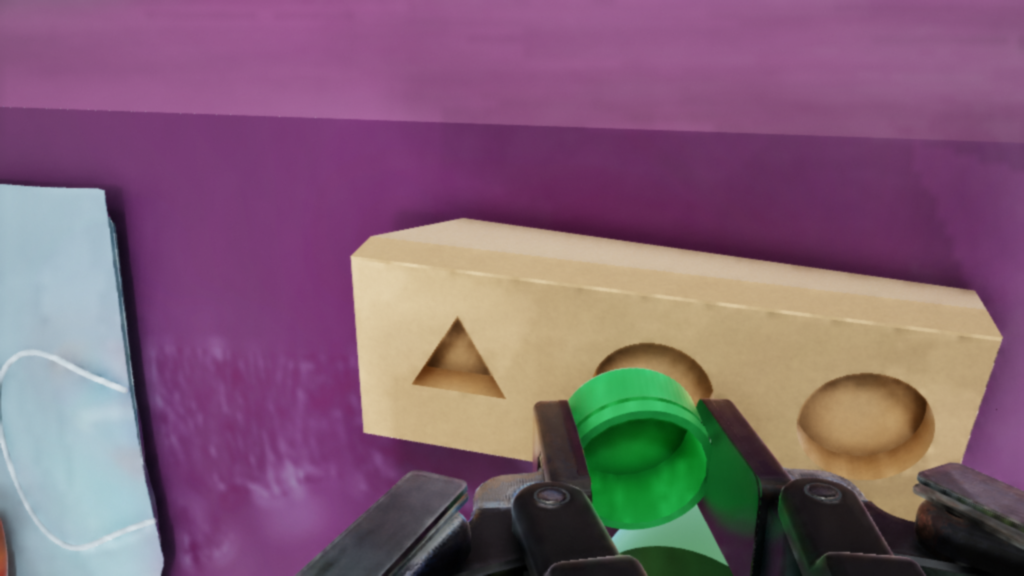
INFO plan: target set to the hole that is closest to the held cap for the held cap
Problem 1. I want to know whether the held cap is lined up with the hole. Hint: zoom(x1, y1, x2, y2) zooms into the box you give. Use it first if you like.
zoom(460, 150, 840, 530)
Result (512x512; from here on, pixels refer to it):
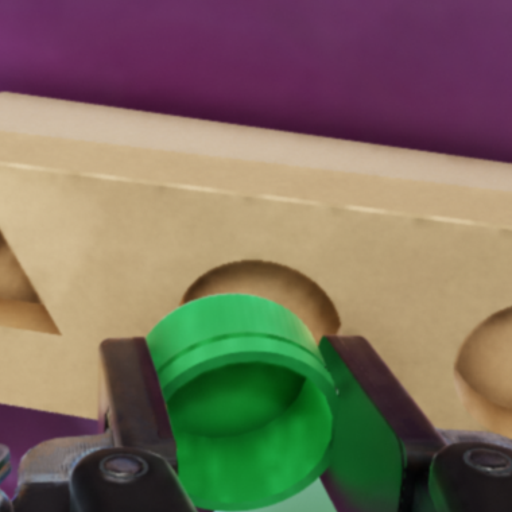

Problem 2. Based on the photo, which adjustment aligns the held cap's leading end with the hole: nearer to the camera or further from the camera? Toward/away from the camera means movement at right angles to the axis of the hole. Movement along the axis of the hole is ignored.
further

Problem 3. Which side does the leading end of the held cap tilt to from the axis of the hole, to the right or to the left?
left

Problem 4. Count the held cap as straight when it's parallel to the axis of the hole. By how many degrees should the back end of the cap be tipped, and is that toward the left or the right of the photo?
17°, toward the left.

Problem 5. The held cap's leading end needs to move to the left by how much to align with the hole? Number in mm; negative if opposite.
-4.7

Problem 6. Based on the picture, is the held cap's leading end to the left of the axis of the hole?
yes
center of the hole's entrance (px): (257, 331)
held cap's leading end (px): (223, 365)
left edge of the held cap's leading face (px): (132, 362)
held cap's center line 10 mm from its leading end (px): (234, 406)
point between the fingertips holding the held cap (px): (228, 394)
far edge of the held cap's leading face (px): (210, 436)
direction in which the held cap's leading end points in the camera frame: [-0.05, -0.47, 0.88]
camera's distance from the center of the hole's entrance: 21.3 cm
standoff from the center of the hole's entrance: 33.2 mm
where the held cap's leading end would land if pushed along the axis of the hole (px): (244, 261)
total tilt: 17°
